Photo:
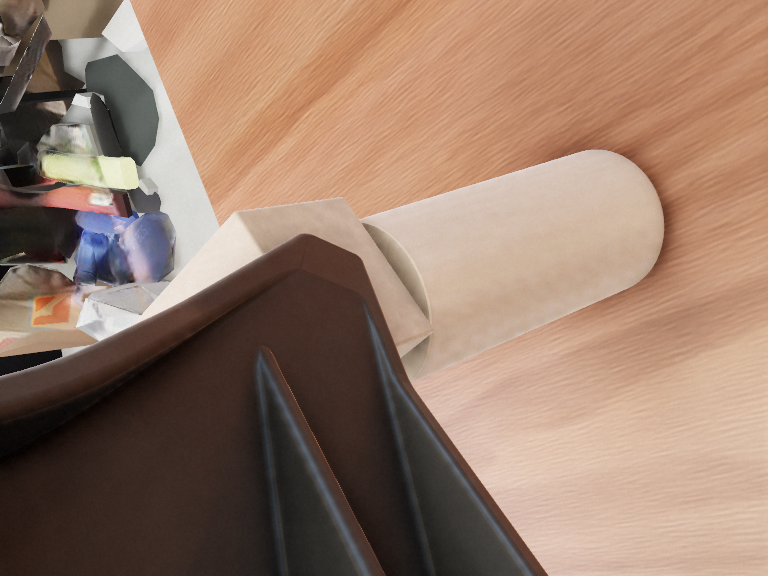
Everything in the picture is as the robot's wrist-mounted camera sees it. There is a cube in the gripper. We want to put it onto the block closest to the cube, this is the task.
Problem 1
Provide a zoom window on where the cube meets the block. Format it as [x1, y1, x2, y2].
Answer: [130, 140, 500, 510]
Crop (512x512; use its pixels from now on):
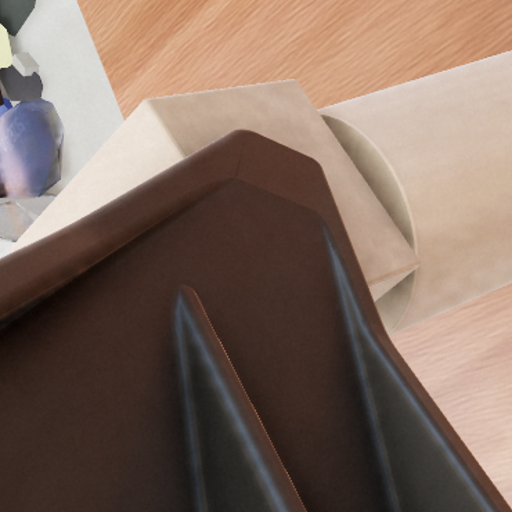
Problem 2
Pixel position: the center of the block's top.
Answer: (329, 230)
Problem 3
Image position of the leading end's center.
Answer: (285, 234)
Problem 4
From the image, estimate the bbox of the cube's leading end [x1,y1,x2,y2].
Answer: [163, 76, 424, 382]
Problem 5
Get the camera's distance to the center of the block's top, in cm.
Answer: 15.9 cm
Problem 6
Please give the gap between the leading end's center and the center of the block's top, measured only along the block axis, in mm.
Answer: 5 mm
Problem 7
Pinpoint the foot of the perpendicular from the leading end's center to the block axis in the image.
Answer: (300, 240)
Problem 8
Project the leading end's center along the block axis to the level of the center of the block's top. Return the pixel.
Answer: (314, 225)
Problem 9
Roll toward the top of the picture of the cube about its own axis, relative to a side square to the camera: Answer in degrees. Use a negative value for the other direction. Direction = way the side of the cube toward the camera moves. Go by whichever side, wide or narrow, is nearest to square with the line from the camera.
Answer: +19
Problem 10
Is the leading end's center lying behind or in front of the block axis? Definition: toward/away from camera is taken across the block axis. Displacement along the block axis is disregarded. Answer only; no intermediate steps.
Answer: behind
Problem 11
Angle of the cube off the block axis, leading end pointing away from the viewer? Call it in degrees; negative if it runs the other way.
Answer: +16
